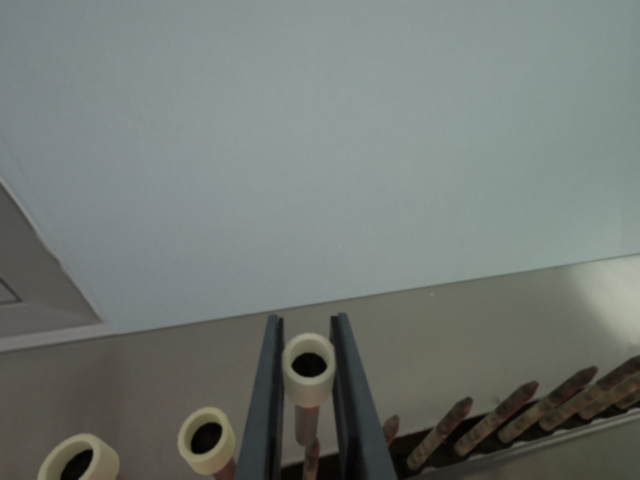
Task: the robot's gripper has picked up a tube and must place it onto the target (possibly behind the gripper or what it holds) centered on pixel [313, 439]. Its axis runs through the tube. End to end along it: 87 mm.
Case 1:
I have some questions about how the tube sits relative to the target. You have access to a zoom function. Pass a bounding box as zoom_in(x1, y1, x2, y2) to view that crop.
zoom_in(260, 380, 360, 480)
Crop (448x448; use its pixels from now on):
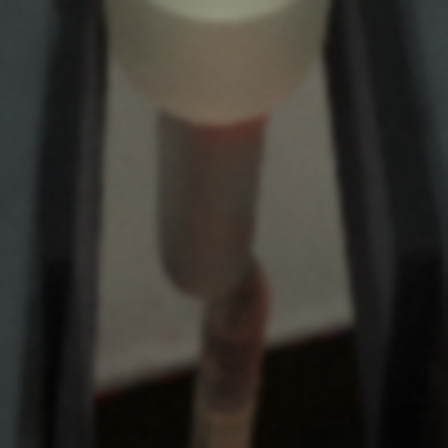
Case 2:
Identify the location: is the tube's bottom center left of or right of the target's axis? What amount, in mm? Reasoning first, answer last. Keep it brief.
Bottom at (205,243), target at (241,264)
Gap along the axis ≈ 1.7 mm
Pushed straight on, it lands at (205,248)
Its miss has a component of 36.8 px left
Scale that way ≈ 7.84 px/mm
Offset = 36.8 / 7.84 = 4.7 mm
=> 4.7 mm left
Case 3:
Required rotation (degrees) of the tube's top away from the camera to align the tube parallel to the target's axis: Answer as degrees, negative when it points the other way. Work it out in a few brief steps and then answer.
If it were straight, the tube would be seen about 17° from end-on
It's seen about 17° from end-on
Its top leans 17 - 17 = 0°
=> 0
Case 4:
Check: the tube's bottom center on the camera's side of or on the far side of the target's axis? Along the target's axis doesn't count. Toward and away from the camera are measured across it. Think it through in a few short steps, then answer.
Bottom at (205,243), target at (241,264)
Gap along the axis ≈ 1.7 mm
Pushed straight on, it lands at (205,248)
Its miss has a component of 12.4 px away from the camera
Scale that way ≈ 8.98 px/mm
Offset = 12.4 / 8.98 = 1.4 mm
=> far side
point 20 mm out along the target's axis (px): (247,208)
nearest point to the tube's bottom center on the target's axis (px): (241,260)
